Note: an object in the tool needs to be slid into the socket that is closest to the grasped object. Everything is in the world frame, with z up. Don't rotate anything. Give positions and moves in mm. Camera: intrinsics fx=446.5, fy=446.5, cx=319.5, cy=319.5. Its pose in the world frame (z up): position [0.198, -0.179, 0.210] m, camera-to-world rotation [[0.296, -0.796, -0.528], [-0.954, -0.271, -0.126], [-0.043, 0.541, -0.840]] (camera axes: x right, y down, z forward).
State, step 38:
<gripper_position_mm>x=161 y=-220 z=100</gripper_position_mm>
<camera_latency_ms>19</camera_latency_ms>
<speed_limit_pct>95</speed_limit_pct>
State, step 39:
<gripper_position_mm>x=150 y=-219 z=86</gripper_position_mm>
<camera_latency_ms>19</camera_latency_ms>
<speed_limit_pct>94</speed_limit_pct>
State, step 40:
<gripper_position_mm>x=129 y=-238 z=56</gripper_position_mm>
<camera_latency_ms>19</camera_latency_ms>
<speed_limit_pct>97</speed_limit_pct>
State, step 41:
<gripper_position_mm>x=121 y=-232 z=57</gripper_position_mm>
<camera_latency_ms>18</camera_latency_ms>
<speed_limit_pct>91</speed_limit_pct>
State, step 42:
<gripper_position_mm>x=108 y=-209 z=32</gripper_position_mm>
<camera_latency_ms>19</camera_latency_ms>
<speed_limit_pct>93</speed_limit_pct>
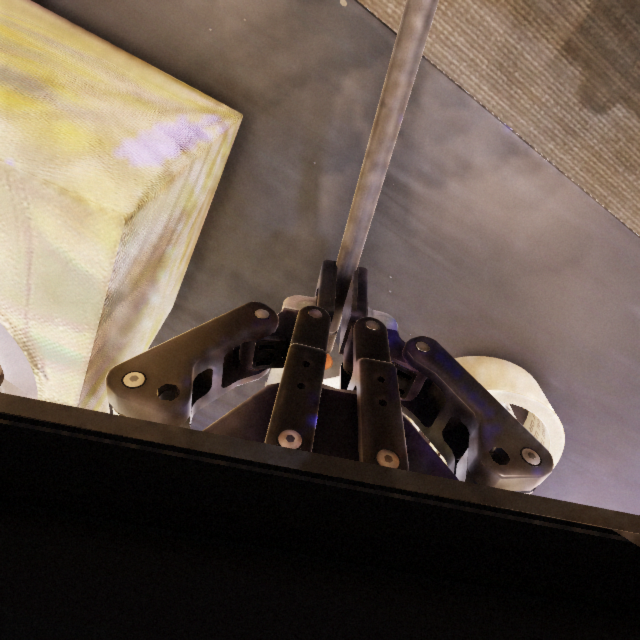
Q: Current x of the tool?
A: 108
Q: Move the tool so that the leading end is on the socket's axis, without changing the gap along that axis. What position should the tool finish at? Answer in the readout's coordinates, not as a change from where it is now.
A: x=107 y=-208 z=37
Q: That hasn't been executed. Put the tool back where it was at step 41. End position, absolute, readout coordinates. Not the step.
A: x=121 y=-232 z=57
